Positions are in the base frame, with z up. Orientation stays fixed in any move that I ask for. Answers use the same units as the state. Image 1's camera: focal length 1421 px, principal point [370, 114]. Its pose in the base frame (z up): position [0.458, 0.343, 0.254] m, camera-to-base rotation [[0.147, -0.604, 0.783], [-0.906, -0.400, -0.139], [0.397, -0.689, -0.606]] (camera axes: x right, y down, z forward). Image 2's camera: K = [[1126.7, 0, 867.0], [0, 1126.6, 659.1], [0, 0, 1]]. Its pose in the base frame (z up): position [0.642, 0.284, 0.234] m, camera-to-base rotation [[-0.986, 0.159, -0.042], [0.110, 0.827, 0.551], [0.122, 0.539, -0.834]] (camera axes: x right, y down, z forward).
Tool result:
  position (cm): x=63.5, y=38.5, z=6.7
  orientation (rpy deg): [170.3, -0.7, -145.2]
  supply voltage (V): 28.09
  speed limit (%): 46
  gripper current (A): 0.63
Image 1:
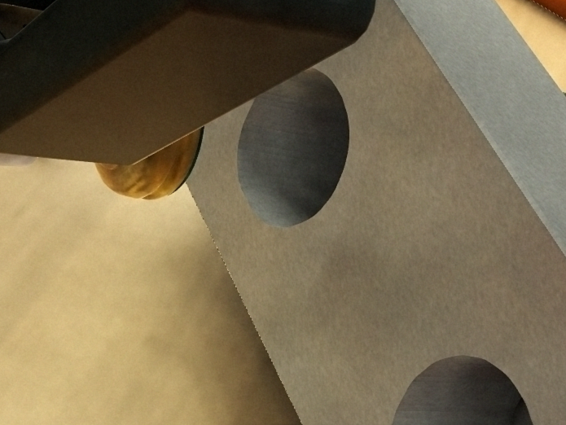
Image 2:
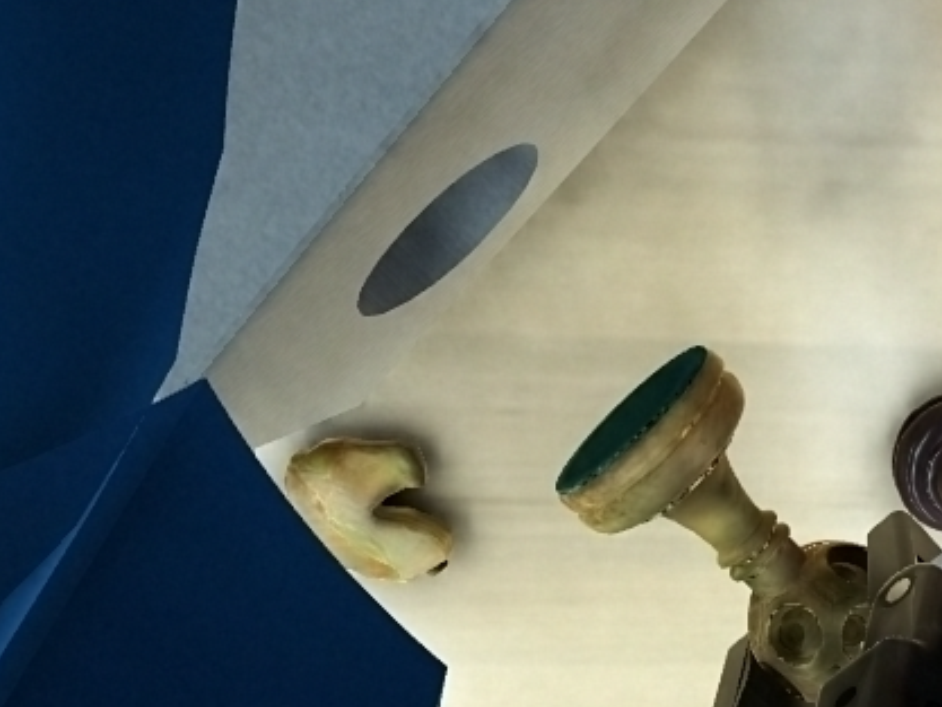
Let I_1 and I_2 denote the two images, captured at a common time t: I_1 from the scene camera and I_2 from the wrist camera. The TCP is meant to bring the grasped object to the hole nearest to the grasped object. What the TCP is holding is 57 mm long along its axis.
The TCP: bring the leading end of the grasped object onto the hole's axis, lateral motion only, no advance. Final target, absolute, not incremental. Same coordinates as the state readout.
x=63.5, y=38.6, z=6.4
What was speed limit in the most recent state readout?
46%
